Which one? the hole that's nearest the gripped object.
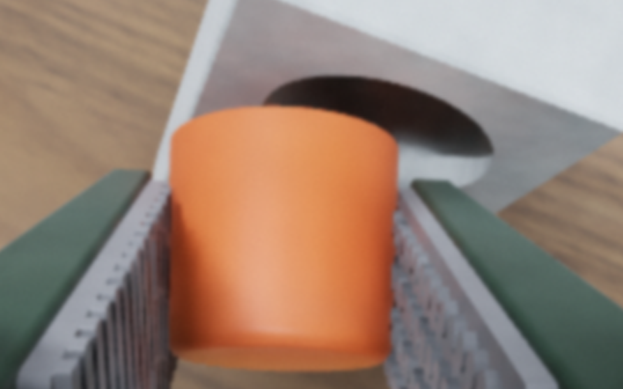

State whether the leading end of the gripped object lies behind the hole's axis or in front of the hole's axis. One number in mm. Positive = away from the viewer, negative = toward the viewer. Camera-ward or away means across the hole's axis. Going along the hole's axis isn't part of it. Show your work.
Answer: Leading end at [284, 149], hole at [376, 140]
Gap along the axis ≈ 3.0 mm
Pushed straight in, it lands at [290, 126]
Its miss has a component of 7.1 px away from the viewer
Scale that way ≈ 3.71 px/mm
Offset = 7.1 / 3.71 = 1.9 mm
Final answer: 1.9
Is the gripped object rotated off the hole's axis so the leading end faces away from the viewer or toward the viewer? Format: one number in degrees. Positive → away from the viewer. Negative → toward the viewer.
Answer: -5
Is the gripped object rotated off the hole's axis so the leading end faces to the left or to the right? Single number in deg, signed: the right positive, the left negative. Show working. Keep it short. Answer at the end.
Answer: Leading end at [284, 149]
20 mm back along its center line: [280, 315]
If it were straight, that would be at [248, 308]
The difference has a component of 32.2 px to the right
At about 8.38 px/mm, that's 32.2 / 8.38 = 3.8 mm
Its back end leans asin(3.8 / 20) = 11° that way, so its leading end points to the left
Final answer: -11
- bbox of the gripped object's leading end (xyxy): [170, 105, 398, 184]
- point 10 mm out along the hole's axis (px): [358, 219]
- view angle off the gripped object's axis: 71 deg
